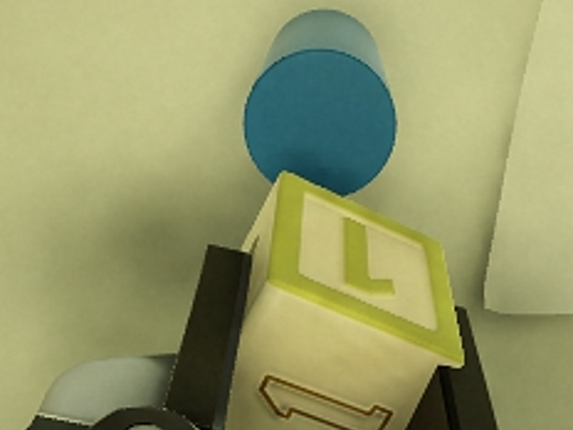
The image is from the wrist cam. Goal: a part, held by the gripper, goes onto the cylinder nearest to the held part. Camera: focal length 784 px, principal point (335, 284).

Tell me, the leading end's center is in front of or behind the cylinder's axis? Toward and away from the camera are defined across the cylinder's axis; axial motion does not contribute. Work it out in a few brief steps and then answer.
Leading end at (324, 274), cylinder at (320, 128)
Gap along the axis ≈ 24.1 mm
Pushed straight on, it lands at (325, 221)
Its miss has a component of 92.7 px away from the viewer
Scale that way ≈ 5.0 px/mm
Offset = 92.7 / 5.0 = 18.5 mm
Answer: behind
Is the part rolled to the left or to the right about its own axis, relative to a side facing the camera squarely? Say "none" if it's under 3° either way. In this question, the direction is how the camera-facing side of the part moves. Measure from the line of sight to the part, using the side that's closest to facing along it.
right
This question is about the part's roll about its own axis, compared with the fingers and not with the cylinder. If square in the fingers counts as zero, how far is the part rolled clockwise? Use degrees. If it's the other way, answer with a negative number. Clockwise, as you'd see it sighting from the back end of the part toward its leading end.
10
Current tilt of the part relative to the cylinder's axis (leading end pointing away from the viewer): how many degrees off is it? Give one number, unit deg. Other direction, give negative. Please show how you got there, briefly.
If it were straight, the part would be seen about 25° from end-on
It's seen about 36° from end-on
Its back end leans 36 - 25 = 11° away from the viewer, so its leading end points toward the viewer
Answer: -11
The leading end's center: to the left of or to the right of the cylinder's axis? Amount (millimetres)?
1.9 mm right
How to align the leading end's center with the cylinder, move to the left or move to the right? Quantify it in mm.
1.9 mm left
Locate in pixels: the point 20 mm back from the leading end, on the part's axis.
(320, 352)
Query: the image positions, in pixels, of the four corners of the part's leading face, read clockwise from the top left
(281, 166), (445, 238), (359, 363), (210, 307)
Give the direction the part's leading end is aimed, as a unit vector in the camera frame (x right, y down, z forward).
[0.01, -0.59, 0.80]
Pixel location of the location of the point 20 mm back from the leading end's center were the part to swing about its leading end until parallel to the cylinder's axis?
(322, 332)
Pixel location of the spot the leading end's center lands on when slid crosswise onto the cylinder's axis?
(317, 168)
